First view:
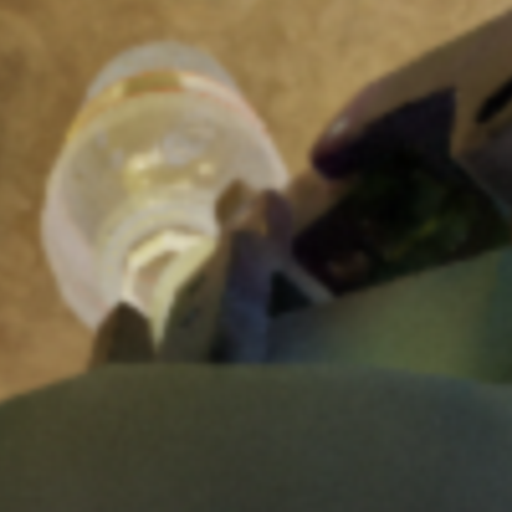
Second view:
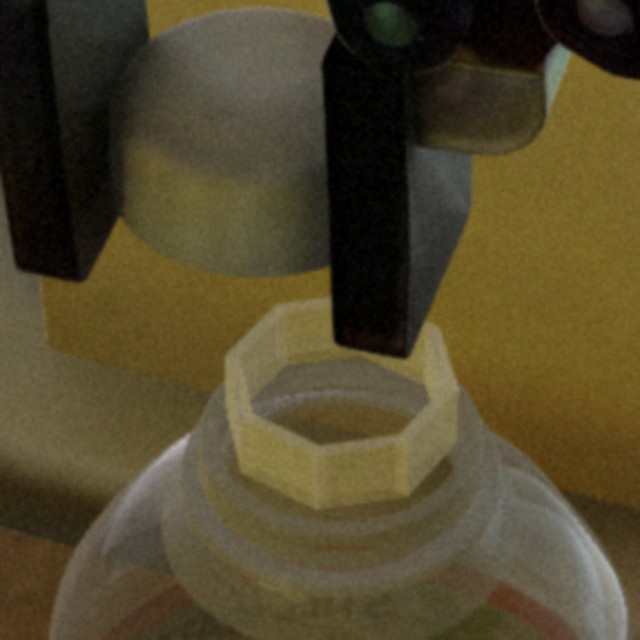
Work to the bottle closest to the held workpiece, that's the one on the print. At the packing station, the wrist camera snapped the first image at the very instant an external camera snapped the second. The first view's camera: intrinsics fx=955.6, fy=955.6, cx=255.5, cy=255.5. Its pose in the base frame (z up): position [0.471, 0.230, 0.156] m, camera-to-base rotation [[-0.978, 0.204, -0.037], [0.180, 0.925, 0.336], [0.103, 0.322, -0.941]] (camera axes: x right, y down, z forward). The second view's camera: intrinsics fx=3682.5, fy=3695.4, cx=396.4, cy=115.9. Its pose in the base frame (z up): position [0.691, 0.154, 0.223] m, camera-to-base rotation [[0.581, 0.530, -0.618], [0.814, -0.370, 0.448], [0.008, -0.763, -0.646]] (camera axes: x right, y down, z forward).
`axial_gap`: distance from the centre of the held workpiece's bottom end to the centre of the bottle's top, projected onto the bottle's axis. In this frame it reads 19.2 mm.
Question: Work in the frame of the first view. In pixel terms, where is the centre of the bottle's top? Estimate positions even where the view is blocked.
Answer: (177, 294)
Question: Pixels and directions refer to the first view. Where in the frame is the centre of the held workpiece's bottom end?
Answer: (227, 308)
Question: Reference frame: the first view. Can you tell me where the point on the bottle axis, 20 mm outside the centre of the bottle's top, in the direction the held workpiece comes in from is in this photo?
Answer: (180, 334)
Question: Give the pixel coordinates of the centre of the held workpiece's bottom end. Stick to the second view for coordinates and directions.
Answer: (259, 179)
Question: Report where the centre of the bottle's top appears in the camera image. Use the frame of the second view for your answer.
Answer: (340, 372)
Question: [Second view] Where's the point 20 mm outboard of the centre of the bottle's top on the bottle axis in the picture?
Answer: (340, 217)
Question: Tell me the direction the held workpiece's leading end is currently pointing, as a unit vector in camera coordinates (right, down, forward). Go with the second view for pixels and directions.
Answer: [-0.01, 0.77, 0.64]
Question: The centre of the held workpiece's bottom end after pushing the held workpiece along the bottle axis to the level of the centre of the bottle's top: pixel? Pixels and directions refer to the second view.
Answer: (262, 327)
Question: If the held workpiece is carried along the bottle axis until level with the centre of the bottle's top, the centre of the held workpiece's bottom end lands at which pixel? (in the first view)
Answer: (220, 273)
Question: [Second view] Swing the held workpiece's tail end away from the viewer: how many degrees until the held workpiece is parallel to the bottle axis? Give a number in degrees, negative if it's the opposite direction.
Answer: 0
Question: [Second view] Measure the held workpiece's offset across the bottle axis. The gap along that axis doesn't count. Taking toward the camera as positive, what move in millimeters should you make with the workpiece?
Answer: 6.4 mm
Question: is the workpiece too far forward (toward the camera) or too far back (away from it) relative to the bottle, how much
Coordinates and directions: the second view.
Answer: too far back, 6.4 mm
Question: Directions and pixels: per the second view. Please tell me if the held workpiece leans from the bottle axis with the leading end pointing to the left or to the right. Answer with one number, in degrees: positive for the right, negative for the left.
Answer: 0
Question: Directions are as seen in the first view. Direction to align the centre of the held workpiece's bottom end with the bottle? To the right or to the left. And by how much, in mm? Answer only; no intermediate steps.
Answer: 9.2 mm left
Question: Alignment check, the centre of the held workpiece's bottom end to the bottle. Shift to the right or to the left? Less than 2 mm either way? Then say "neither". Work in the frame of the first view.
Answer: left
